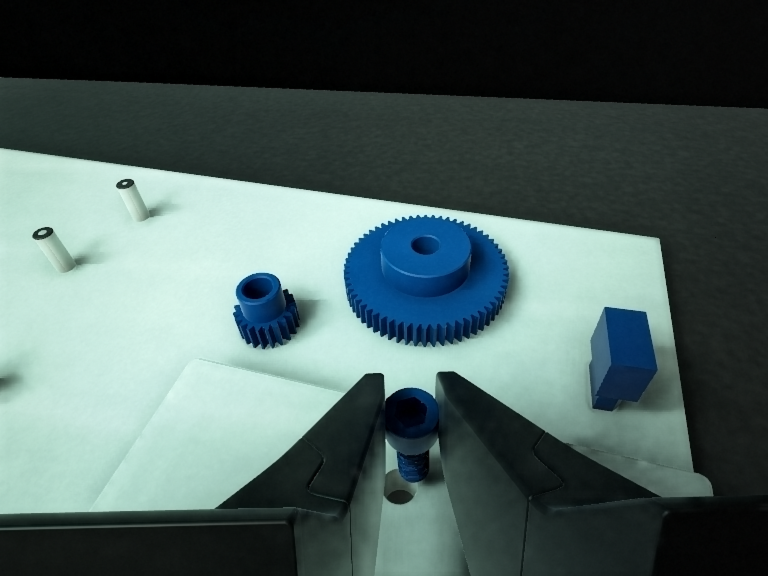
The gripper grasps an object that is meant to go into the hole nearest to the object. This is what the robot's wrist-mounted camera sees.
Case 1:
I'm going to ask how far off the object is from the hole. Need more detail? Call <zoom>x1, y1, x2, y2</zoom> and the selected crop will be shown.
<zoom>350, 390, 500, 540</zoom>
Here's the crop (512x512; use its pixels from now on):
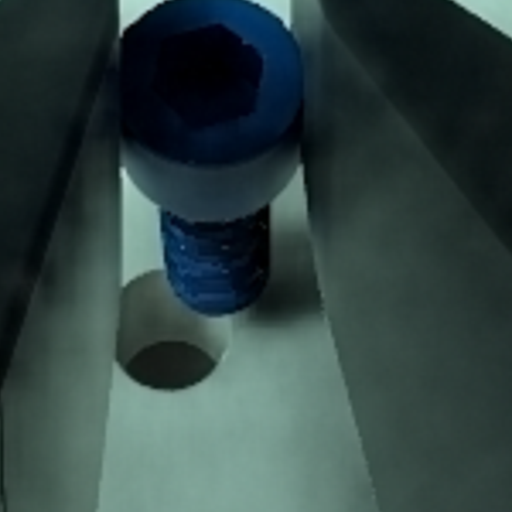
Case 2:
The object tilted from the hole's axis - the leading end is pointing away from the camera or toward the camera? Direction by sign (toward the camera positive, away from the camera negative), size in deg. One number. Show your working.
Leading end at (217, 263)
20 mm back along its center line: (210, 133)
If it were straight, that would be at (217, 132)
The difference has a component of 1.0 px toward the camera
At about 14.03 px/mm, that's 1.0 / 14.03 = 0.1 mm
Its top leans asin(0.1 / 20) = 0° that way
Final answer: 0
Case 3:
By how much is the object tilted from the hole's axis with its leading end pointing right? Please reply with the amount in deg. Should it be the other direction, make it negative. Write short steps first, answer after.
Leading end at (217, 263)
20 mm back along its center line: (210, 133)
If it were straight, that would be at (217, 132)
The difference has a component of 7.1 px left
At about 15.24 px/mm, that's 7.1 / 15.24 = 0.5 mm
Its top leans asin(0.5 / 20) = 1° that way, so its leading end points right
Final answer: +1
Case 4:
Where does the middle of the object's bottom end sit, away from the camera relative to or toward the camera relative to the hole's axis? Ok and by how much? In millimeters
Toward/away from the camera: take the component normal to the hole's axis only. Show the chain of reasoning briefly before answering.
Leading end at (217, 263), hole at (168, 327)
Gap along the axis ≈ 4.1 mm
Pushed straight in, it lands at (217, 286)
Its miss has a component of 40.2 px away from the camera
Scale that way ≈ 13.16 px/mm
Offset = 40.2 / 13.16 = 3.1 mm
Final answer: Away, 3.1 mm
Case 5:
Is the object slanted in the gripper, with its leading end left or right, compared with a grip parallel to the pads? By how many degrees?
Right, 4°
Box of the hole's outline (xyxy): [108, 268, 228, 388]
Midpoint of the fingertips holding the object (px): (188, 16)
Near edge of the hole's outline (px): (169, 389)
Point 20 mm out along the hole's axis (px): (162, 205)
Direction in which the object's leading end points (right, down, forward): [0.07, 0.69, 0.72]
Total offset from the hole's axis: 4.9 mm
